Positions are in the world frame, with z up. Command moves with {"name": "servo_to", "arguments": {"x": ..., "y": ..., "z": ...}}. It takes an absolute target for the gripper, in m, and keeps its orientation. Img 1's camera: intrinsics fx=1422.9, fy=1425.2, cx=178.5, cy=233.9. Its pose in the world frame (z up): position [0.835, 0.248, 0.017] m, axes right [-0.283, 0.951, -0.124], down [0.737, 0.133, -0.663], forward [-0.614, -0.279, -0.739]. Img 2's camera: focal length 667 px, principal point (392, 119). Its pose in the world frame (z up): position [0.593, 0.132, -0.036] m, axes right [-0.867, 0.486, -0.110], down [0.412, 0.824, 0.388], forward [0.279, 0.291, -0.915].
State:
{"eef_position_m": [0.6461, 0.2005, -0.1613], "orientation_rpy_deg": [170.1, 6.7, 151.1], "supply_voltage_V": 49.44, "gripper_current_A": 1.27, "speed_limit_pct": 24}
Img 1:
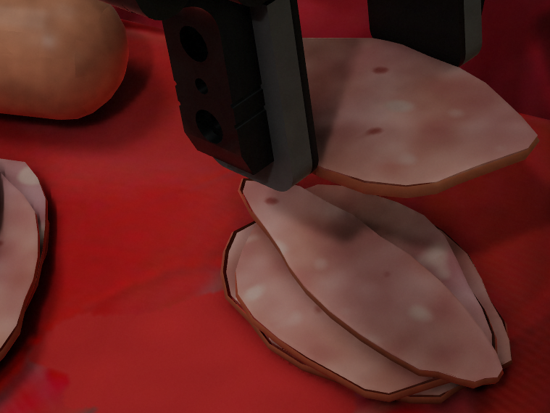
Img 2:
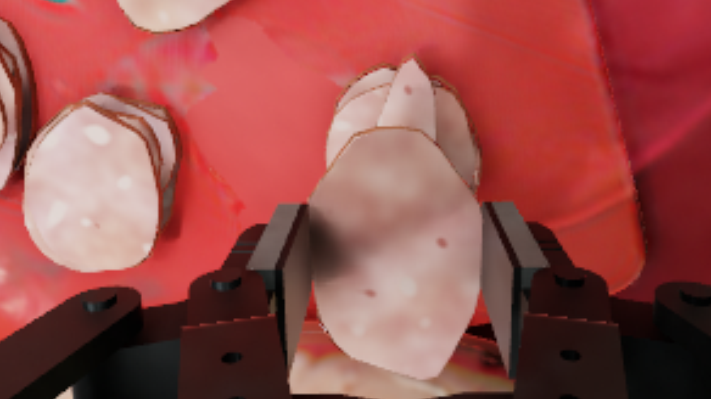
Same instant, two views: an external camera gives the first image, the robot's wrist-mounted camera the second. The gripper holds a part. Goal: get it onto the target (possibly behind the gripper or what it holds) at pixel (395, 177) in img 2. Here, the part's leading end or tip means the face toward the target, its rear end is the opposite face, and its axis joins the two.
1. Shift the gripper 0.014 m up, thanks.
{"name": "servo_to", "arguments": {"x": 0.6461, "y": 0.2005, "z": -0.1473}}

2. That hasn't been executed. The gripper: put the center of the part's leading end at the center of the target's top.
{"name": "servo_to", "arguments": {"x": 0.6500, "y": 0.1991, "z": -0.2014}}

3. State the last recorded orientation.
[170.1, 6.7, 151.1]
